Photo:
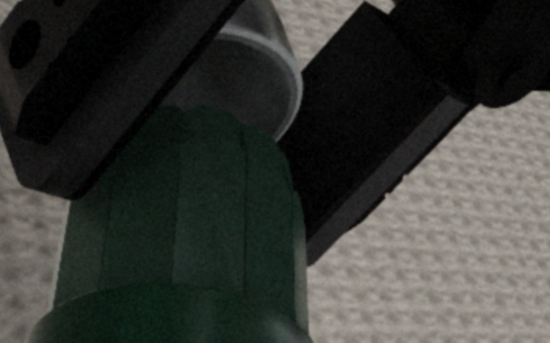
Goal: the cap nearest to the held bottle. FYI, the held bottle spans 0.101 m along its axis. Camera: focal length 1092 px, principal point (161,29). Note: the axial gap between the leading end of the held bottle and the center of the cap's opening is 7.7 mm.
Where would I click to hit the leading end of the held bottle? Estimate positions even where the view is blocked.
(186,174)

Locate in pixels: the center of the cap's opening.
(175,118)

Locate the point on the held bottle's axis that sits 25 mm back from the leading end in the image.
(176,325)

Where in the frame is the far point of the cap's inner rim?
(192,181)

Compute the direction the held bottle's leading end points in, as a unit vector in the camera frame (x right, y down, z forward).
[0.07, -0.67, 0.74]

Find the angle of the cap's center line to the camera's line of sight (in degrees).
54 degrees

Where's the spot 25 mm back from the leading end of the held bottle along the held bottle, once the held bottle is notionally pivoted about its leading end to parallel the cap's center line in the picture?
(227,332)

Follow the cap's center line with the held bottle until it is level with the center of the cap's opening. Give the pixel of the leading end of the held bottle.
(175,131)

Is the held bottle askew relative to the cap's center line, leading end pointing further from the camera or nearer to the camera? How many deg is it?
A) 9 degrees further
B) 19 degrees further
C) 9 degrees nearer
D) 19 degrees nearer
A

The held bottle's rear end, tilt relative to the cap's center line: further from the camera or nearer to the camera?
Nearer

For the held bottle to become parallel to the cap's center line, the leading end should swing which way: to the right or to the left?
Left

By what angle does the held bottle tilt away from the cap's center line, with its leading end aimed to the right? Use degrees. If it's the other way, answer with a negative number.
14

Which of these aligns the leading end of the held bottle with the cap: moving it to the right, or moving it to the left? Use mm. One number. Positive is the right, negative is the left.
0.5

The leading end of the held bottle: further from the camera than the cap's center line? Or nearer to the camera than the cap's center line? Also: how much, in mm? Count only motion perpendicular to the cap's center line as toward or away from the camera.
Further, 3.3 mm

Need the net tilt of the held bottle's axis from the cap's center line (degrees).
16 degrees
